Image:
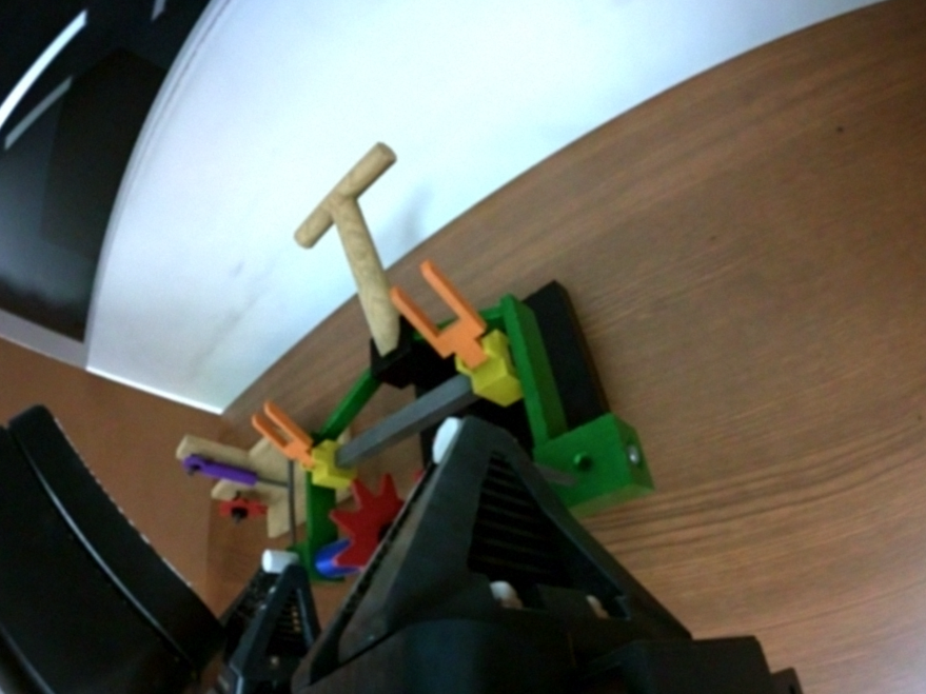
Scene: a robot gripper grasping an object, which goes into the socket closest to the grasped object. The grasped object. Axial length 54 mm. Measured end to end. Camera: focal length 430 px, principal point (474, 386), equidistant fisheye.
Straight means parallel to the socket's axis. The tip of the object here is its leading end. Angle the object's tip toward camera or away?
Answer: away
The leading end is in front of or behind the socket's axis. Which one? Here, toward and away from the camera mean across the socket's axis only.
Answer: in front
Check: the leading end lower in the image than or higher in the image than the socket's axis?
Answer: lower
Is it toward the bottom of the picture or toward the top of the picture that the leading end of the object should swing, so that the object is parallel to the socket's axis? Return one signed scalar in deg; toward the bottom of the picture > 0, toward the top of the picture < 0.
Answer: 0
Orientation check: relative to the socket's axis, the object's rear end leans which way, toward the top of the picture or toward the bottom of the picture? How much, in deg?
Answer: 0 deg
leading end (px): (577, 482)
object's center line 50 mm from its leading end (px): (456, 444)
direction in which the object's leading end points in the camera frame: [0.84, 0.34, 0.42]
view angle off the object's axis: 48 deg
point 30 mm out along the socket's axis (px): (542, 448)
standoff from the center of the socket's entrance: 4 mm
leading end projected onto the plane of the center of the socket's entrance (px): (582, 483)
